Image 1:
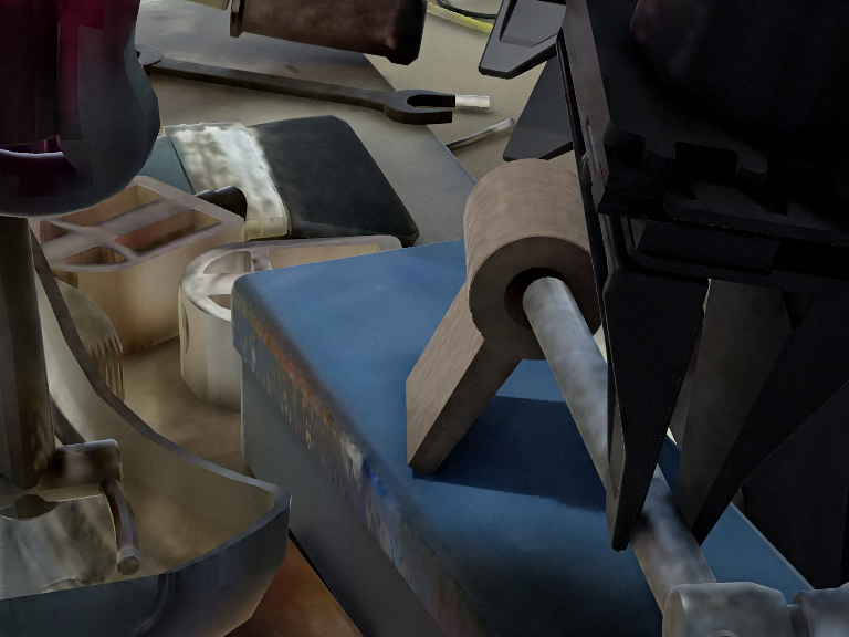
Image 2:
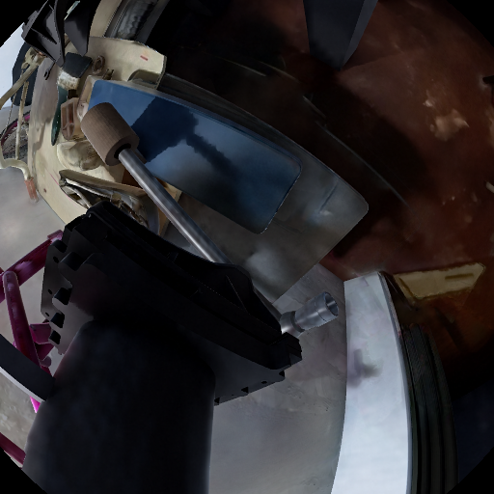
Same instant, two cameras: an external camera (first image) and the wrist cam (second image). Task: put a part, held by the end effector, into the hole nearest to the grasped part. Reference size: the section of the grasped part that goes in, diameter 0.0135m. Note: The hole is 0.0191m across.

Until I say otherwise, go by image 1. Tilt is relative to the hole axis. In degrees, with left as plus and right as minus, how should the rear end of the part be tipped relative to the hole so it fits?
+7°

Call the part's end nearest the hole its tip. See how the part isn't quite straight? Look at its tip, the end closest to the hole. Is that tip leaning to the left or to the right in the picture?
Left

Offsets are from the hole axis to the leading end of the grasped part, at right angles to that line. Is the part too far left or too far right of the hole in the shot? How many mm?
Right, 2.0 mm

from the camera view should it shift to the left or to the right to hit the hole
to the left

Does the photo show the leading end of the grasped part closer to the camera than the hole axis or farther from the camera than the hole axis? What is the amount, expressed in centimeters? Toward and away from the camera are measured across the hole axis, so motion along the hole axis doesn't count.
0.19 cm closer

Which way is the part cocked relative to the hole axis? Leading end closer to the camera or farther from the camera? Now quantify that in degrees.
5° farther
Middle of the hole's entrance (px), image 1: (538, 298)
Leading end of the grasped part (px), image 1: (546, 299)
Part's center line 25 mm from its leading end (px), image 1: (562, 332)
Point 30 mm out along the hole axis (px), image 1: (544, 348)
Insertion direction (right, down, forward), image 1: [-0.02, -0.45, 0.89]
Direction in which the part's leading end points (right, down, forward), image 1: [-0.13, -0.35, 0.93]
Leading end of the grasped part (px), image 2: (124, 153)
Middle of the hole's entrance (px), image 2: (122, 151)
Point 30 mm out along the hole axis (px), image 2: (140, 173)
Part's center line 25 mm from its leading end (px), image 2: (138, 170)
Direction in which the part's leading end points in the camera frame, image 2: [-0.68, -0.73, -0.05]
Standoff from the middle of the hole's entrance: 0.47 cm
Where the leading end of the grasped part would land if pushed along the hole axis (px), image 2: (121, 150)
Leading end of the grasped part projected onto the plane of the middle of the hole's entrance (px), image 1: (545, 291)

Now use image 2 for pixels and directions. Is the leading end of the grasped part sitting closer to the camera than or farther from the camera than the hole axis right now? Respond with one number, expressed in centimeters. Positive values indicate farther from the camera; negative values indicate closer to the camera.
-0.28

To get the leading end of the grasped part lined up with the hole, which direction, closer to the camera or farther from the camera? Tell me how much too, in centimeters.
0.28 cm farther
